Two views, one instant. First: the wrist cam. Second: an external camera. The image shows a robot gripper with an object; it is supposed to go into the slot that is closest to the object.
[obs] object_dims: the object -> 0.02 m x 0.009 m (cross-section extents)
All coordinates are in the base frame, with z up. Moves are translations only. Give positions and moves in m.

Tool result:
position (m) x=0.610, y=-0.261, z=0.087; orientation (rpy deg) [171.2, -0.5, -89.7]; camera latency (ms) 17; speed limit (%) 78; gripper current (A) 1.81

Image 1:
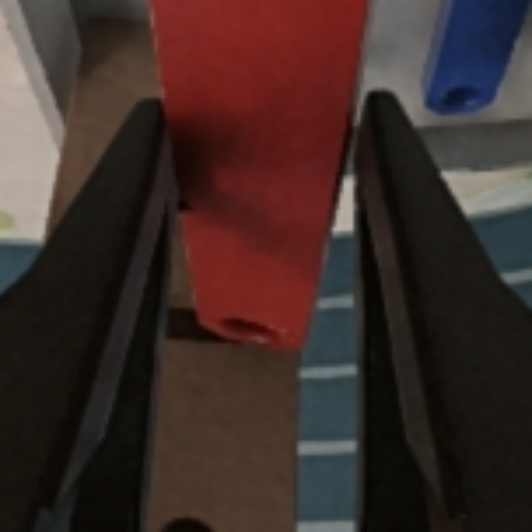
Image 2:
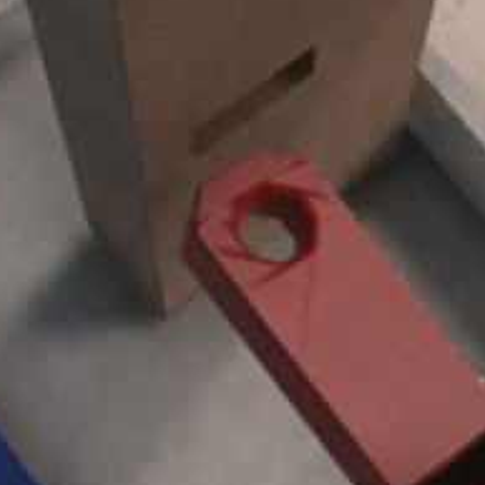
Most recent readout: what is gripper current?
1.81 A
